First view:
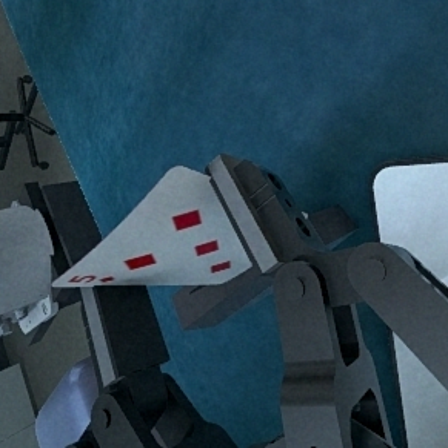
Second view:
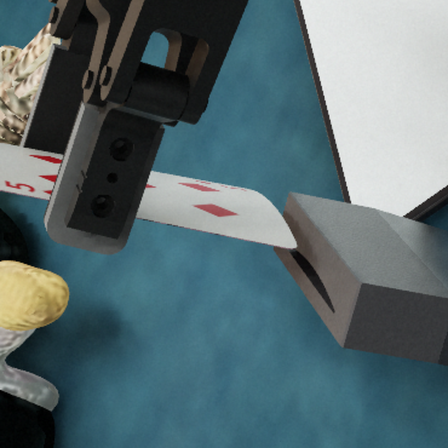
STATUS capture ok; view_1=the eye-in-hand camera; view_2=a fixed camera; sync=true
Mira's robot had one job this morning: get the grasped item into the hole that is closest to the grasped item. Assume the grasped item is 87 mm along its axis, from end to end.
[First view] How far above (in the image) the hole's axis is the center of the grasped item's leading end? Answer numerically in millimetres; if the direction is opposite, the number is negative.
+7.3
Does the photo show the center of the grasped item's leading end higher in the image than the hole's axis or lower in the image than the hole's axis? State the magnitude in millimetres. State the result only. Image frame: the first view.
7.3 mm higher
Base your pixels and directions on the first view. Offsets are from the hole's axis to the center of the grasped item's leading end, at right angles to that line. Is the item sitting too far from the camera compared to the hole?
No
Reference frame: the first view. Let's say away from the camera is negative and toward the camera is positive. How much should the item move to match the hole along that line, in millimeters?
-23.0 mm
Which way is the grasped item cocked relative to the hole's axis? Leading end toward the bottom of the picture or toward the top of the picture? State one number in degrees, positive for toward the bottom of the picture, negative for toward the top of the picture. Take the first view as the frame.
0
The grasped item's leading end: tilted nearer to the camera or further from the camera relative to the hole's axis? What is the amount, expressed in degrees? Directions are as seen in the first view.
0°
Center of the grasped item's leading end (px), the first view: [264, 253]
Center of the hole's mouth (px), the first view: [229, 265]
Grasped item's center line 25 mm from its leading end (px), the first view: [234, 249]
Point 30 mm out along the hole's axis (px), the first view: [190, 261]
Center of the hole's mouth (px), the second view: [310, 272]
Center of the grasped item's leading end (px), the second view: [276, 214]
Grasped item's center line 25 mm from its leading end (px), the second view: [194, 199]
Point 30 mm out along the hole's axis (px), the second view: [208, 253]
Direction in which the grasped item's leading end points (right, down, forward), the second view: [0.92, 0.18, 0.36]
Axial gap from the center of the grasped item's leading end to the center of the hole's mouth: 6.9 mm
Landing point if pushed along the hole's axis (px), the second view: [299, 219]
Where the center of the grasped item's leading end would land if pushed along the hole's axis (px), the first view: [272, 254]
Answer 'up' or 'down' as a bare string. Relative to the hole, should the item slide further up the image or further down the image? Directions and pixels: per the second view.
down
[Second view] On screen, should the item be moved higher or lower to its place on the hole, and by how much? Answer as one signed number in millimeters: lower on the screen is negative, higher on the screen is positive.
-14.4 mm
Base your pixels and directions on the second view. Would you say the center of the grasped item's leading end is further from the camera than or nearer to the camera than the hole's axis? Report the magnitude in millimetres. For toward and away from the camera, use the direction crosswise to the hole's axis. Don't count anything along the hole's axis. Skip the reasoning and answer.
19.3 mm further
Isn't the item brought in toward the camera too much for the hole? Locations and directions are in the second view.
No
